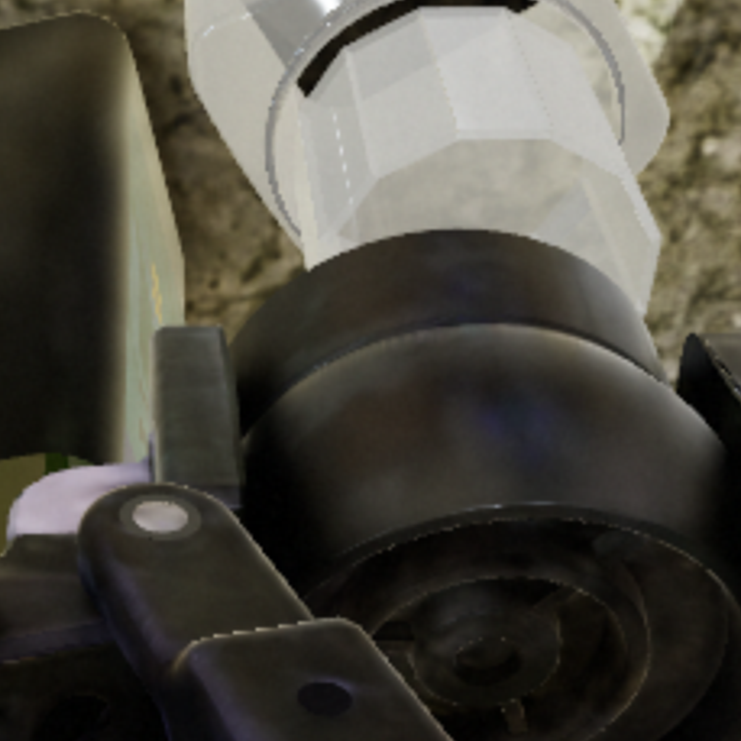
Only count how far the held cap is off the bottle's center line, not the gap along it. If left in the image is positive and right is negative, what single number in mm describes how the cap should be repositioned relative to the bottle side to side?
-10 mm
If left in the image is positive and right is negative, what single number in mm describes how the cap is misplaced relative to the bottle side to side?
+10 mm
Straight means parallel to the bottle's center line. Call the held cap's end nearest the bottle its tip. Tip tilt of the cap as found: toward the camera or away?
As found, the tip is tilted 2° toward the camera.
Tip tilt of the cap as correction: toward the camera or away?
As correction, the tip should be tilted 2° away from the camera.
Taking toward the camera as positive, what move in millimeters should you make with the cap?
-5 mm
